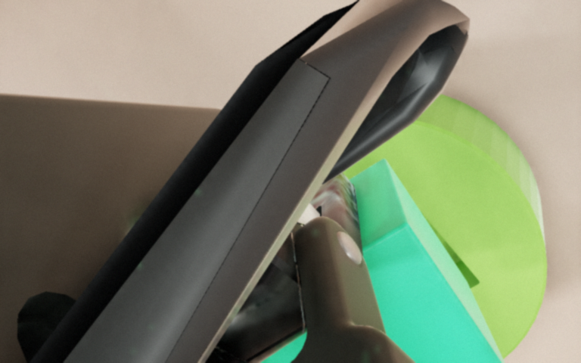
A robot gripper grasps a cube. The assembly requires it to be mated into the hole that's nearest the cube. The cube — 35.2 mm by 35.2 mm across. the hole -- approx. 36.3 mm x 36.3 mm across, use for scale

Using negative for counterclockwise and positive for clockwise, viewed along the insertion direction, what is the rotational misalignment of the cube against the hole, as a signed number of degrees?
+8°
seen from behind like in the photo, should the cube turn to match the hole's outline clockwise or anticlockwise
anticlockwise
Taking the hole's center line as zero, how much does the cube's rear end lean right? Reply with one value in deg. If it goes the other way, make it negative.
+14
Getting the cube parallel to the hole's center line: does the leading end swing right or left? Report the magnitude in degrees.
Right, 14°
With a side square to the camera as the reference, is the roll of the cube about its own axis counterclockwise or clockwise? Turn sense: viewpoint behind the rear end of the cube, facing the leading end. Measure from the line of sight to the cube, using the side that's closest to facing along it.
Counterclockwise
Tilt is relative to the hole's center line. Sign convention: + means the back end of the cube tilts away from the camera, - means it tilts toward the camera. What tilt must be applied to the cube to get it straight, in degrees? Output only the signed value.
+7
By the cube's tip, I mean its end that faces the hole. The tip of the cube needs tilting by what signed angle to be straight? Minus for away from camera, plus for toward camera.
+7°
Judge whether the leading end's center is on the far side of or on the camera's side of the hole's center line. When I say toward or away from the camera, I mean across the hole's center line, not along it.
Camera's side
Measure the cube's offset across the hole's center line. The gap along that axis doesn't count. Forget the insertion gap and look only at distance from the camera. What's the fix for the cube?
Move it away from the camera.
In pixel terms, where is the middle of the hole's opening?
[382, 264]
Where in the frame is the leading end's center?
[358, 261]
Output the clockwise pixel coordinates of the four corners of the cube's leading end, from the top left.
[248, 241], [384, 156], [467, 281], [335, 354]
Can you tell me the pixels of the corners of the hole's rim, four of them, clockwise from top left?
[292, 247], [391, 176], [480, 282], [374, 342]
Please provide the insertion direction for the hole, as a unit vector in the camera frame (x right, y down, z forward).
[0.32, -0.35, 0.88]
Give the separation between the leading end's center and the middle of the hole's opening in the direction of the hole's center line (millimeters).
27.5 mm
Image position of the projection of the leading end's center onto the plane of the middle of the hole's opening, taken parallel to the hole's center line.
[381, 212]
